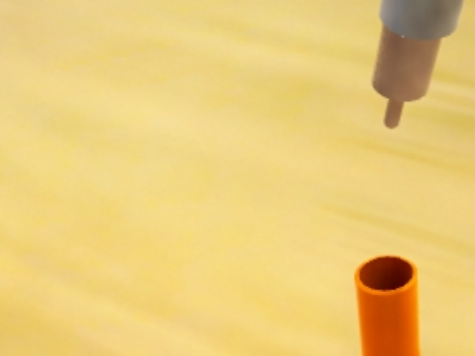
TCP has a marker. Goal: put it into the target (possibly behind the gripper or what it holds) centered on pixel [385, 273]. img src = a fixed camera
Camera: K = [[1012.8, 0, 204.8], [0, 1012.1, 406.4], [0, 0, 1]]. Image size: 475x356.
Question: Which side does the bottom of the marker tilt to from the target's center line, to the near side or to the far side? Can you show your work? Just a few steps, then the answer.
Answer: Bottom at (390, 127)
10 mm back along its center line: (403, 67)
If it were straight, that would be at (387, 62)
The difference has a component of 4.6 px to the near side
At about 3.7 px/mm, that's 4.6 / 3.7 = 1.2 mm
Its top leans asin(1.2 / 10) = 7° that way, so its bottom points to the far side
Answer: far side
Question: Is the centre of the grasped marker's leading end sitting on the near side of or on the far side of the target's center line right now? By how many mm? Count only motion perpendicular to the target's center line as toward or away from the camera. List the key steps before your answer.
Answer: Bottom at (390, 127), target at (385, 273)
Gap along the axis ≈ 29.0 mm
Pushed straight in, it lands at (397, 284)
Its miss has a component of 11.5 px to the near side
Scale that way ≈ 3.92 px/mm
Offset = 11.5 / 3.92 = 2.9 mm
Answer: 2.9 mm to the near side
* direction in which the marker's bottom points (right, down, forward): [-0.03, 0.58, 0.81]
